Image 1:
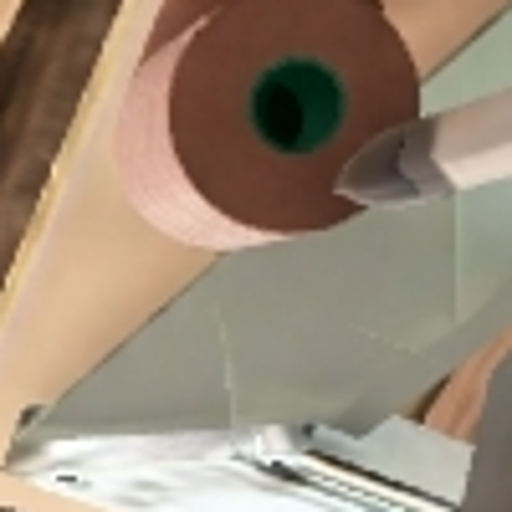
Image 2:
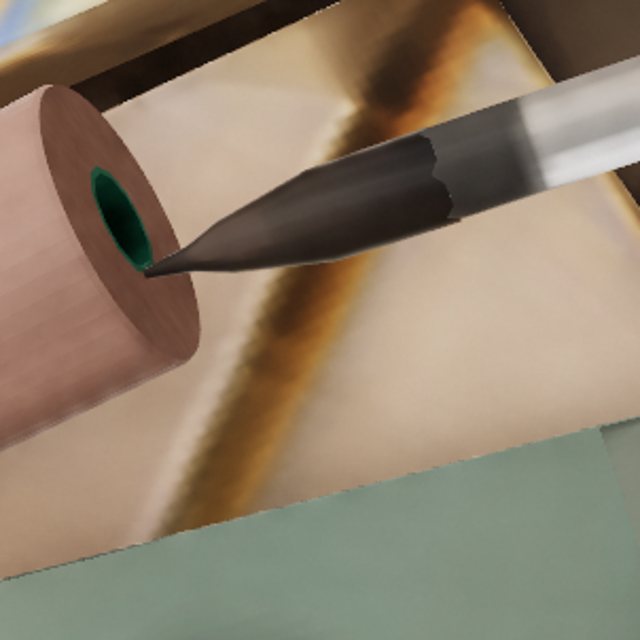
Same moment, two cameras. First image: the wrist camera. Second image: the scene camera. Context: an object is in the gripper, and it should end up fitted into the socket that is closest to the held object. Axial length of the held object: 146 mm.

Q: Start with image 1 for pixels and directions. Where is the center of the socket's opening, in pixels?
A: x=298, y=105
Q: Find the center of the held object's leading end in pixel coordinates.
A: x=333, y=188
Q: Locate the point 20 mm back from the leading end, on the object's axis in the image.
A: x=415, y=162
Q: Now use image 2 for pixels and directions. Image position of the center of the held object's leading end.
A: x=144, y=274
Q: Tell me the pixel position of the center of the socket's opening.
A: x=122, y=220
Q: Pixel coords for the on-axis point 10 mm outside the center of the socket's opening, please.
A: x=224, y=167
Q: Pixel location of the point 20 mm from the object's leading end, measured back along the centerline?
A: x=382, y=194
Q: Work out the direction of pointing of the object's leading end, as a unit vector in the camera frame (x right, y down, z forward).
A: [-0.91, 0.32, 0.25]
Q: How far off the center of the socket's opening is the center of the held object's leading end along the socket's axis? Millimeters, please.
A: 2.1 mm
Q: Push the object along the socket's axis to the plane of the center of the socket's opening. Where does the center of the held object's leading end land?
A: x=122, y=285
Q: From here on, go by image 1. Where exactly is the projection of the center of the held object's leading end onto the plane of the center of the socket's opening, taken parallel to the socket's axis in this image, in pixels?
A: x=328, y=189
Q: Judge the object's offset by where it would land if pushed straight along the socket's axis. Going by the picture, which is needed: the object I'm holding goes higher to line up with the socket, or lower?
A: higher
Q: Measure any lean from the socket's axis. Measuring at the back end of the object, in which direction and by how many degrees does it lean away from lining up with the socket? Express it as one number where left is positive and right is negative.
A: -8°
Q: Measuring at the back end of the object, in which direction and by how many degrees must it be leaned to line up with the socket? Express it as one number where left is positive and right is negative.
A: +8°
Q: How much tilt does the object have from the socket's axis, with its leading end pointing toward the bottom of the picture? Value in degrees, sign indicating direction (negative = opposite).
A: 3
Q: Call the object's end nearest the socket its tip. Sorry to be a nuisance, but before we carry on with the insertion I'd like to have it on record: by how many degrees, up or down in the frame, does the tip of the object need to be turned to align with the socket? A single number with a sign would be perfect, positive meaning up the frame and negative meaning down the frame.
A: +3°
